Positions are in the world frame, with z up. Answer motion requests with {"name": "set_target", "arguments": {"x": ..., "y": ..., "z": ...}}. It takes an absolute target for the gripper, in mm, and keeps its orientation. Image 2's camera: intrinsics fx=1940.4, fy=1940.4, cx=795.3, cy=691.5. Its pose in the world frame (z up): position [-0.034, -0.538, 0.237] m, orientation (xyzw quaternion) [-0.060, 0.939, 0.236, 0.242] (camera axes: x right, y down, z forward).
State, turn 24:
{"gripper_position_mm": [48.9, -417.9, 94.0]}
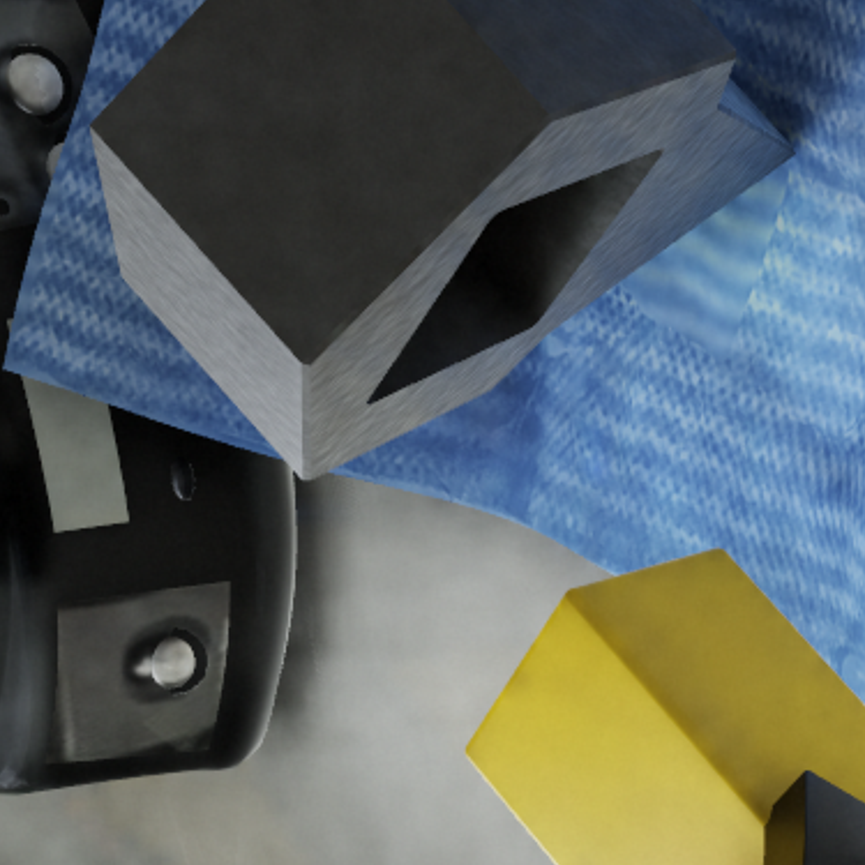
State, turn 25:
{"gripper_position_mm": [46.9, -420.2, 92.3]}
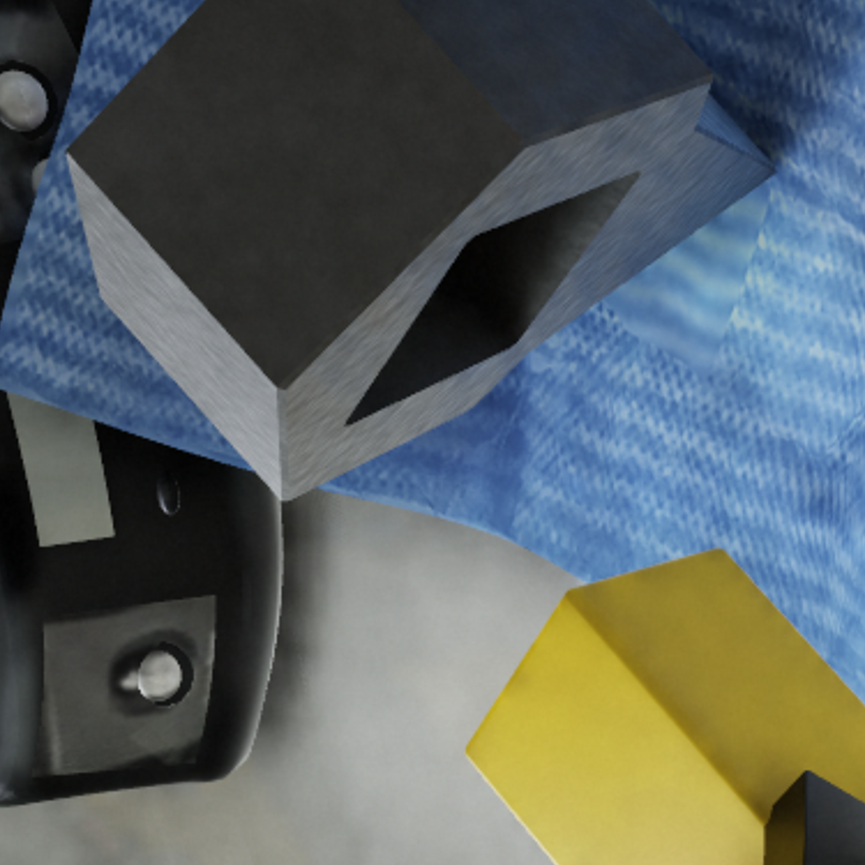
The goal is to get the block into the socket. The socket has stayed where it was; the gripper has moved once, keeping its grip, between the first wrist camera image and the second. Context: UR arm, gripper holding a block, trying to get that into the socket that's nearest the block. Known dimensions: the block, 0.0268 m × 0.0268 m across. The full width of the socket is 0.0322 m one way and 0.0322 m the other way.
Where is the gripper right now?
[46.9, -420.2, 92.3]
